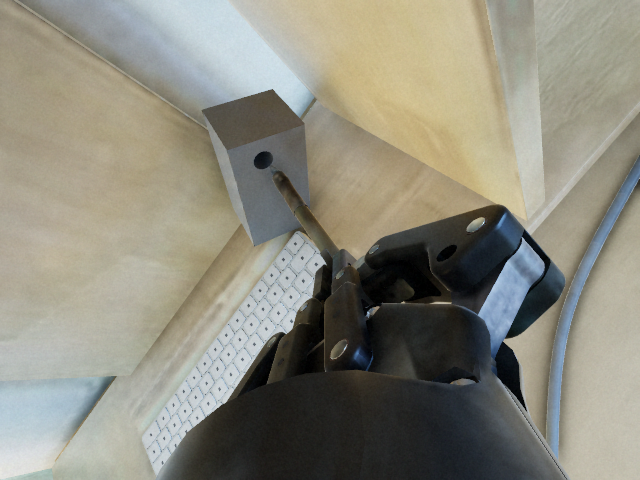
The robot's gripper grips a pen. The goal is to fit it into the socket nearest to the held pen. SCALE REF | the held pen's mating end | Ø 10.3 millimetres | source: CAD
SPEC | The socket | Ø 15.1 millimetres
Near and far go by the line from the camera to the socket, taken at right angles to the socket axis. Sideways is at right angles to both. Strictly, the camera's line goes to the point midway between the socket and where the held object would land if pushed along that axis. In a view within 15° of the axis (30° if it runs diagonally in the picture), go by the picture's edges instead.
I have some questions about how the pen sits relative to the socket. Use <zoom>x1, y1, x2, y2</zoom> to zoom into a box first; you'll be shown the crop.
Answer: <zoom>210, 120, 310, 220</zoom>
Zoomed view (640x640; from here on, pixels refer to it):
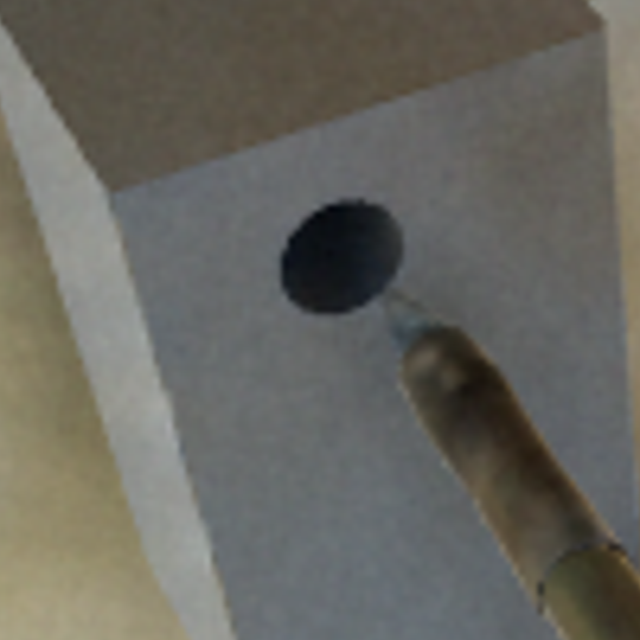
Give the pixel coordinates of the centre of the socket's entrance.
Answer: (342, 259)
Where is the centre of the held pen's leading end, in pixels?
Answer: (389, 293)
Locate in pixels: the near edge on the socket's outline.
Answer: (310, 215)
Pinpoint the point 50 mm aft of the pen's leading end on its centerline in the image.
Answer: (588, 580)
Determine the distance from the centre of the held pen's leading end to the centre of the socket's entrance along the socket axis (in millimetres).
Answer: 10.3 mm
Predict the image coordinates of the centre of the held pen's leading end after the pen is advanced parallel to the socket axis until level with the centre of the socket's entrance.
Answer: (353, 242)
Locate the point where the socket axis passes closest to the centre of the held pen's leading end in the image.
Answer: (378, 310)
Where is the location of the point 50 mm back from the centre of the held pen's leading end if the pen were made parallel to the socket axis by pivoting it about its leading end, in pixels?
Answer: (595, 578)
